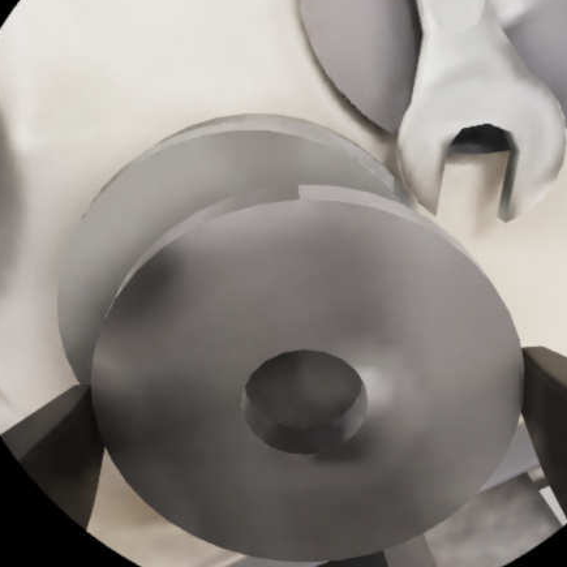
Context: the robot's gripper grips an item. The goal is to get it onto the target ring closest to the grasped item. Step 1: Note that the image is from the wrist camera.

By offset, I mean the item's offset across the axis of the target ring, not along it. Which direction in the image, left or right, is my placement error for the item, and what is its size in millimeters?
Right, 8.2 mm
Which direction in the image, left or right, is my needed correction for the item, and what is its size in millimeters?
Left, 8.2 mm
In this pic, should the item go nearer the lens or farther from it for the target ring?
Nearer
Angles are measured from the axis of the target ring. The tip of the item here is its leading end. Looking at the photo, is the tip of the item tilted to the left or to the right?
To the right.
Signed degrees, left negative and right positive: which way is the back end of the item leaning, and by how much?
-6°
